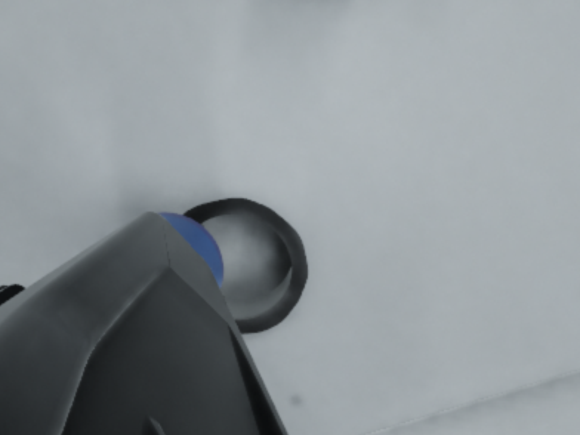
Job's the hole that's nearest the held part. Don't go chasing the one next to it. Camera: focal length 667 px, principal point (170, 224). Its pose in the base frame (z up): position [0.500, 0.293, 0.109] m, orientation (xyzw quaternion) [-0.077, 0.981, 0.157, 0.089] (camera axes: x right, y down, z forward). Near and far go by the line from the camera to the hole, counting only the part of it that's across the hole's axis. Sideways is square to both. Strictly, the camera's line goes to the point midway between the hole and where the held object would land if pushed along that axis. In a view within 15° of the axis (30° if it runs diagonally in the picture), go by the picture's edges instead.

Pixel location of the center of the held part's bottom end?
(168, 266)
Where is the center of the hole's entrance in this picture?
(234, 268)
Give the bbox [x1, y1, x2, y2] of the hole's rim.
[179, 214, 291, 320]
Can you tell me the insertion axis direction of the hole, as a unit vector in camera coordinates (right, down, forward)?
[0.20, -0.29, 0.93]
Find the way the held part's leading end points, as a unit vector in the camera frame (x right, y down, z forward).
[0.22, -0.23, 0.95]
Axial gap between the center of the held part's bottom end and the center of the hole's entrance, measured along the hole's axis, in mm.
7.8 mm
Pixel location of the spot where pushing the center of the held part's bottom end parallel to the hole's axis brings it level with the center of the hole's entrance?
(178, 248)
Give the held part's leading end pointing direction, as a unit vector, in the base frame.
[-0.03, 0.06, -1.00]
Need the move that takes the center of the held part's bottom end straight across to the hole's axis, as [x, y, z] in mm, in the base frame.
[-8.8, 1.5, 0.0]
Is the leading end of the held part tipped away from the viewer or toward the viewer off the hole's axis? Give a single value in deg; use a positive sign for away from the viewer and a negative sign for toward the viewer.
3
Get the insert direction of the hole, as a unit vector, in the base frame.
[0.00, 0.00, -1.00]
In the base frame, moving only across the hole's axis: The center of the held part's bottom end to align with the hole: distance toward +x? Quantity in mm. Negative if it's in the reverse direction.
-8.8
